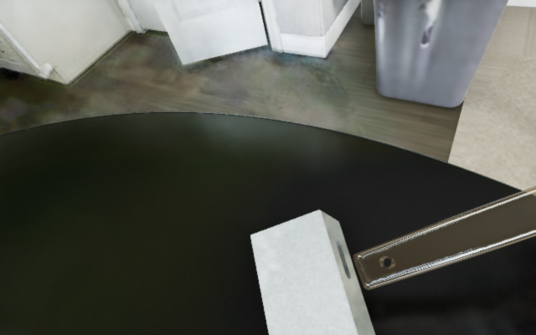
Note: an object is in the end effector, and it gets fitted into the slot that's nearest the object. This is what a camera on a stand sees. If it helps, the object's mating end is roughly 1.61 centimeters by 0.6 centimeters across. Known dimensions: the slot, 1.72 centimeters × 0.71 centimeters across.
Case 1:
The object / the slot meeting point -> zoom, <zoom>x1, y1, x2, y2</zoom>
<zoom>280, 125, 490, 335</zoom>
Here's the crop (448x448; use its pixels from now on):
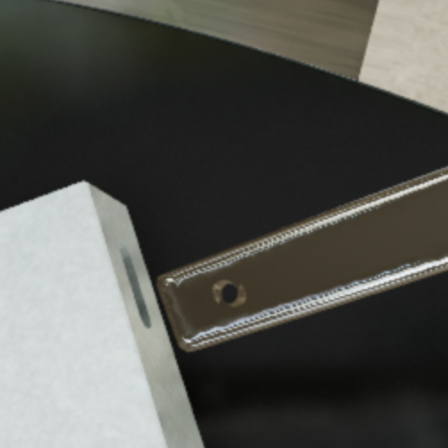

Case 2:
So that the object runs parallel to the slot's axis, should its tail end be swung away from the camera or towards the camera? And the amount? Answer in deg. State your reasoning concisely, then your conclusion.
If it were straight, the object would be seen about 78° from end-on
It's seen about 71° from end-on
Its tail end leans 78 - 71 = 7° towards the camera, so its leading end points away from the camera
Answer: Away, 7 deg

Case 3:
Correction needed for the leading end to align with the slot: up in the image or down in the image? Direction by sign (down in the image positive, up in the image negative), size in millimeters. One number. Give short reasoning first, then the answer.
Leading end at (168, 315), slot at (134, 284)
Gap along the axis ≈ 1.9 mm
Pushed straight in, it lands at (159, 317)
Its miss has a component of 38.8 px down in the image
Scale that way ≈ 5.25 px/mm
Offset = 38.8 / 5.25 = 7.4 mm
Answer: -7.4

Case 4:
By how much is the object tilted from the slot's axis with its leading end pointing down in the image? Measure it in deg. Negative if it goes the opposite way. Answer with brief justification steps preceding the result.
Leading end at (168, 315)
50 mm back along its center line: (423, 223)
If it were straight, that would be at (430, 240)
The difference has a component of 19.2 px up in the image
At about 6.07 px/mm, that's 19.2 / 6.07 = 3.2 mm
Its tail end leans asin(3.2 / 50) = 4° that way, so its leading end points down in the image
Answer: 4

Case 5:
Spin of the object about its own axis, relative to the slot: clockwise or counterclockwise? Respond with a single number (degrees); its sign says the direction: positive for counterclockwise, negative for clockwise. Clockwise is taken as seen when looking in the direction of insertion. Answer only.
-1

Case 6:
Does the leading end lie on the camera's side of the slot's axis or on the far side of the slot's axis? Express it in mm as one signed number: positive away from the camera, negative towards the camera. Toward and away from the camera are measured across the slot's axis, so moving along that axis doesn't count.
11.2
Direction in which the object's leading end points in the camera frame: [-0.78, 0.46, 0.43]
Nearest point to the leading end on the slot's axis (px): (143, 281)
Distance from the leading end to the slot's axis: 13.4 mm
